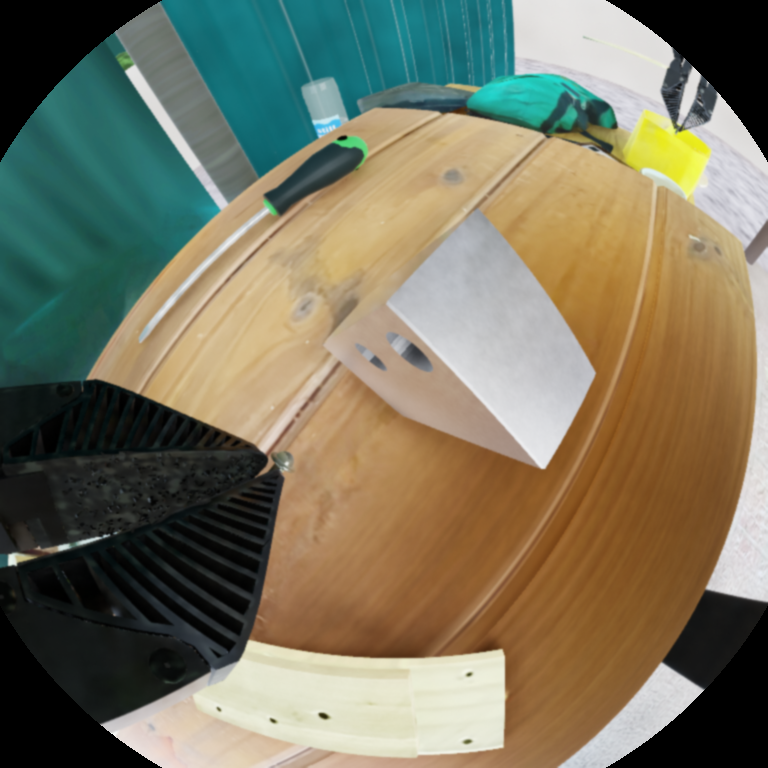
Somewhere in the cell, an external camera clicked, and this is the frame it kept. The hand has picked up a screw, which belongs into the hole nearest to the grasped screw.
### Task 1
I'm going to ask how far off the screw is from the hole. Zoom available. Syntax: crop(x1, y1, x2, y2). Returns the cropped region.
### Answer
crop(250, 300, 440, 490)
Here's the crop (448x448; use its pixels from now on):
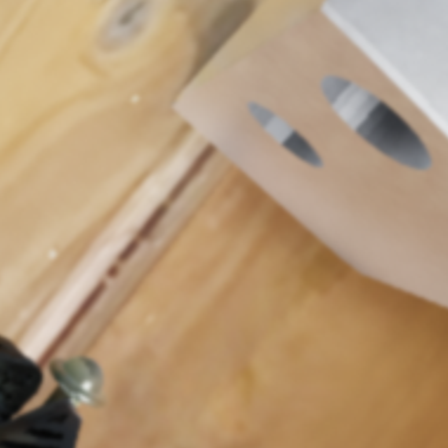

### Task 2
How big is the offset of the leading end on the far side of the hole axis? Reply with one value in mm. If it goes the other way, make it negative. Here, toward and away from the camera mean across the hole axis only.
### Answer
4

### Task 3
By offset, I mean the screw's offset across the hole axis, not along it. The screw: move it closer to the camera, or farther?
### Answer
Closer

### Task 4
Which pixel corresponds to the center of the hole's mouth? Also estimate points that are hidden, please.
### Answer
(284, 135)

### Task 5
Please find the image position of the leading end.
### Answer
(94, 361)

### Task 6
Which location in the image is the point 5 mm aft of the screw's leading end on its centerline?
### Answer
(69, 393)

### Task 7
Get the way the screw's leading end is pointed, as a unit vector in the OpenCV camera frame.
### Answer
[0.62, -0.77, 0.14]

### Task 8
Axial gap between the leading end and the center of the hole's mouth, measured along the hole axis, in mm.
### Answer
34 mm

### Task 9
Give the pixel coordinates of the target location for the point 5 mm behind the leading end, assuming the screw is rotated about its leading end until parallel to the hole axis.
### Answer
(68, 393)

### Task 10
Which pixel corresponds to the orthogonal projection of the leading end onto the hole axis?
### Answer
(91, 367)

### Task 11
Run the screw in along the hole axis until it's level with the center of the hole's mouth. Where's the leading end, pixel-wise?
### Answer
(279, 139)
